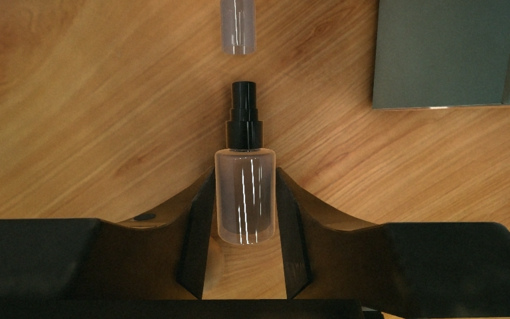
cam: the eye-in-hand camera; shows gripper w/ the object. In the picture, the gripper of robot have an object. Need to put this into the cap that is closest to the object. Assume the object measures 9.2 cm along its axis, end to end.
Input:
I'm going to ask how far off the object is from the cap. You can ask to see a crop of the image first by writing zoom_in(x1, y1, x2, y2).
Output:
zoom_in(150, 0, 350, 200)
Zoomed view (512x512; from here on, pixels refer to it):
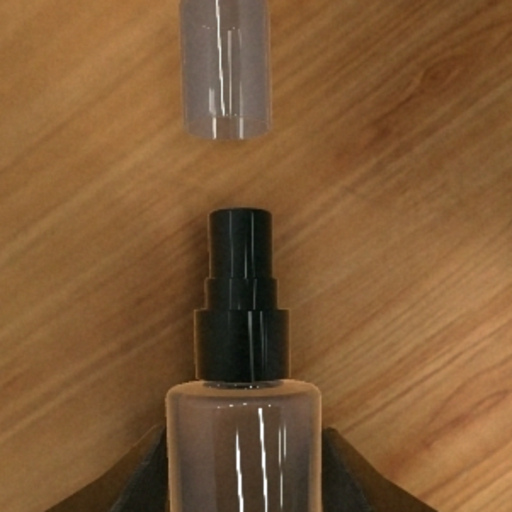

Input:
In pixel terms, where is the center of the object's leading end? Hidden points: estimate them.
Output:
(240, 212)

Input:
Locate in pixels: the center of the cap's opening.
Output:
(227, 129)

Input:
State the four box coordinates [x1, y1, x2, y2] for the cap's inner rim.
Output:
[186, 117, 268, 139]

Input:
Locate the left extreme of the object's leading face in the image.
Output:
(207, 212)

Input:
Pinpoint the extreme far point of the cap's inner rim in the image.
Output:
(228, 139)

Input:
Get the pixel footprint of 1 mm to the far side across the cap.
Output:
1.3

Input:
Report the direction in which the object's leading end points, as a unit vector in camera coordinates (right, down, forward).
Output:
[-0.01, -0.99, -0.17]

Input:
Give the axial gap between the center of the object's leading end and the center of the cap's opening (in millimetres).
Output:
16.9 mm

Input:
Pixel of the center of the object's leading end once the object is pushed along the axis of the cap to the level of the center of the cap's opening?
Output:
(238, 132)

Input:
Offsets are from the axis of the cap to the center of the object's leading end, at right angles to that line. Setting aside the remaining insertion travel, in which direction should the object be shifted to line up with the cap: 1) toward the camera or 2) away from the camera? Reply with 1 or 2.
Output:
1

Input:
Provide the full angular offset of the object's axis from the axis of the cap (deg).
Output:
1°
